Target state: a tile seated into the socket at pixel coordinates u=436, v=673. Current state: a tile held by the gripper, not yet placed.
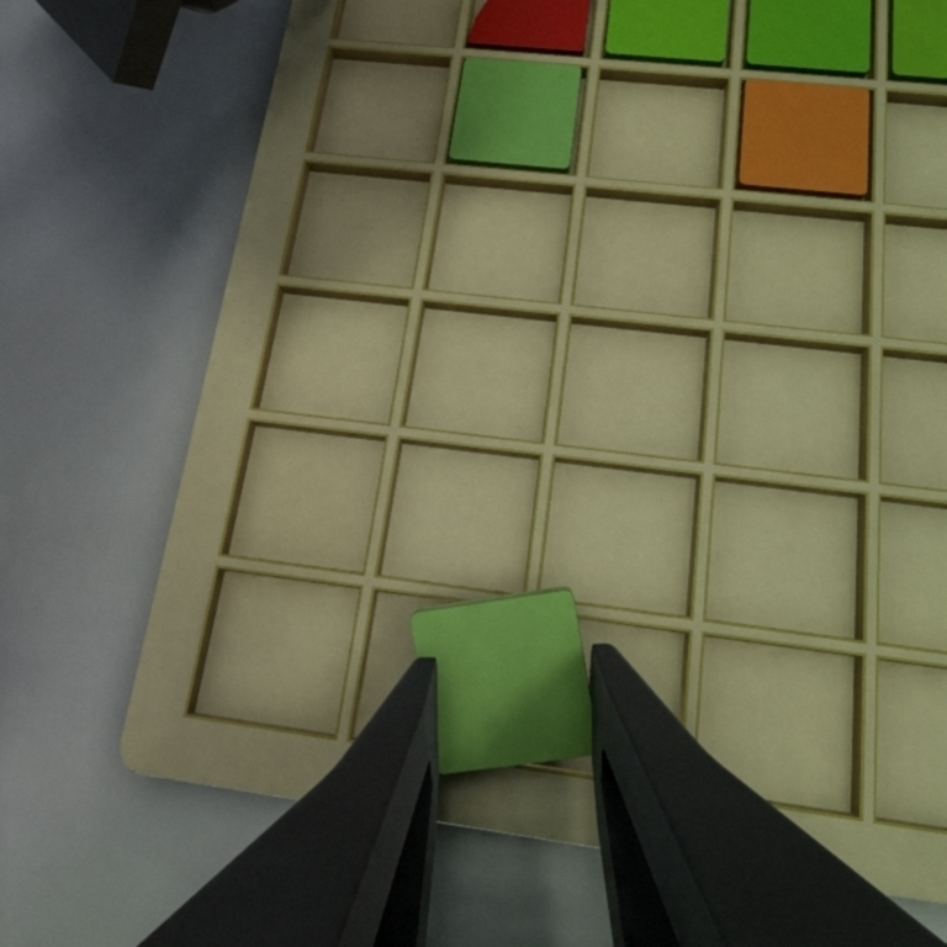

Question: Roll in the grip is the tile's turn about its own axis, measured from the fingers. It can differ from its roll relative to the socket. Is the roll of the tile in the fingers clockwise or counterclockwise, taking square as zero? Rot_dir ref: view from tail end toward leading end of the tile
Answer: Counterclockwise
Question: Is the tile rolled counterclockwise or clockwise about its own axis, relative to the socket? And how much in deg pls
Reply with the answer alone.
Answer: Counterclockwise, 16 deg
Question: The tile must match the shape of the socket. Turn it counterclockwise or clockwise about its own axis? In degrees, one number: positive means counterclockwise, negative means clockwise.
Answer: -16
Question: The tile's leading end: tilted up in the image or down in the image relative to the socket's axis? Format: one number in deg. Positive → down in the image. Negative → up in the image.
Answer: -15
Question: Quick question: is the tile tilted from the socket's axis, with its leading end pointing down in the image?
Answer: No
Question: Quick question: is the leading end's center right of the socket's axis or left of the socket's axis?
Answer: Right
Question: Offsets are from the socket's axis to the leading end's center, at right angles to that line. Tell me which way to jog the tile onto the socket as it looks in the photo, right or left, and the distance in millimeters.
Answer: Left, 12.0 millimeters
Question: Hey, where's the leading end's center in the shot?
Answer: (504, 676)
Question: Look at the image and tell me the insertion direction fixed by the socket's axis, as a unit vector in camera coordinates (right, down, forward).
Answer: [0.05, 0.23, 0.97]
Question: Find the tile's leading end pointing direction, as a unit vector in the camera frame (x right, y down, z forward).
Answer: [0.11, -0.02, 0.99]
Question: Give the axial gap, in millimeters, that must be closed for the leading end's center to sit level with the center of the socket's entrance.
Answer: Hard to tell when looking along the axis: probably 10 to 25 mm. A look from the side would settle it.
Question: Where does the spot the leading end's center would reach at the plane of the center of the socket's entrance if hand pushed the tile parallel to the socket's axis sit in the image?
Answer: (505, 673)
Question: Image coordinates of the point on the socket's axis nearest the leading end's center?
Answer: (427, 675)
